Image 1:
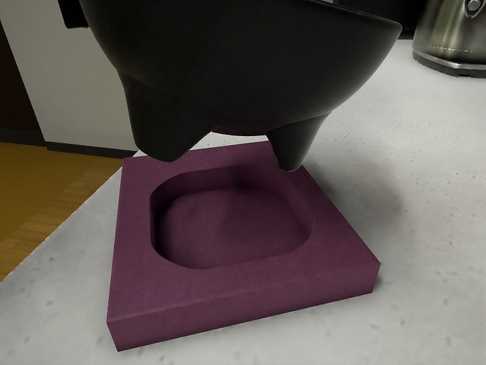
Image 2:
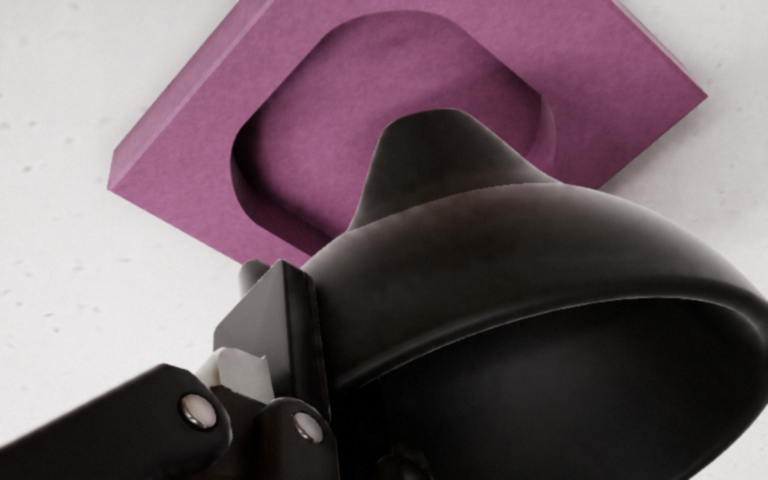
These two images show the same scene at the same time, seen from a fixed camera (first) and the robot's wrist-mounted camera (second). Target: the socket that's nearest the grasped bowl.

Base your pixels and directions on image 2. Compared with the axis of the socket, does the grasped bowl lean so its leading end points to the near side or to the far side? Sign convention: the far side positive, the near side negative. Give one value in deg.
-12

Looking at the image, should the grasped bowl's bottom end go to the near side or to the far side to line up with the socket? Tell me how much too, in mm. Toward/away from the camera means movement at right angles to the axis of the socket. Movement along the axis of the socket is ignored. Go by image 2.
far side, 5.6 mm

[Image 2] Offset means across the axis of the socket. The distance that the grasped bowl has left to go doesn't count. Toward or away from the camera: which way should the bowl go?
Away from the camera

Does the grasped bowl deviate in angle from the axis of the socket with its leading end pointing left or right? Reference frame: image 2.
left

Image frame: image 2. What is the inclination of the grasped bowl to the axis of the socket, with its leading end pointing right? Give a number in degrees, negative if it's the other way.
-7
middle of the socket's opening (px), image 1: x=228, y=206
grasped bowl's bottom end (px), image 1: x=215, y=129
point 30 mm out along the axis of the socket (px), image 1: x=226, y=157
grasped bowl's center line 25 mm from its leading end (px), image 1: x=225, y=77
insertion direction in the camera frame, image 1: [0.01, 0.84, 0.55]
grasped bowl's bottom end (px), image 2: x=418, y=245
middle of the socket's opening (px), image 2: x=395, y=162
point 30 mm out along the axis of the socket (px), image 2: x=411, y=227
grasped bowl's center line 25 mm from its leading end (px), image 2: x=450, y=326
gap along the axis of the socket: 44.2 mm
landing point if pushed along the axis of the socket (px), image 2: x=394, y=146
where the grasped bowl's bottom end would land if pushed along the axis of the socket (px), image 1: x=219, y=203
